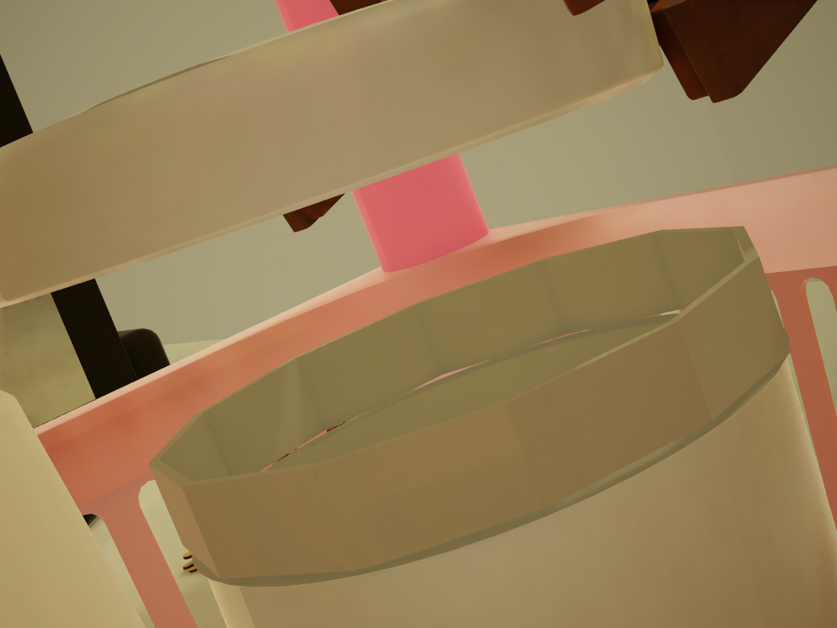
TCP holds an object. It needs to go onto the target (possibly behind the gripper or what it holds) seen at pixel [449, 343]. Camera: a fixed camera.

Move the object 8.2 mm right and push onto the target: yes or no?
No. Swing the object's rear end 3° toward the camera, pivoting on its lower end. Then make that move, and push it straight on.
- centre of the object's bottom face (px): [322, 194]
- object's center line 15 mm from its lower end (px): [281, 79]
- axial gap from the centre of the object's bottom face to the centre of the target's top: 23.5 mm
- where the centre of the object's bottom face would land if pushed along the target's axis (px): [390, 368]
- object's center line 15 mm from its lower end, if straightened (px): [277, 80]
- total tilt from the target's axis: 3°
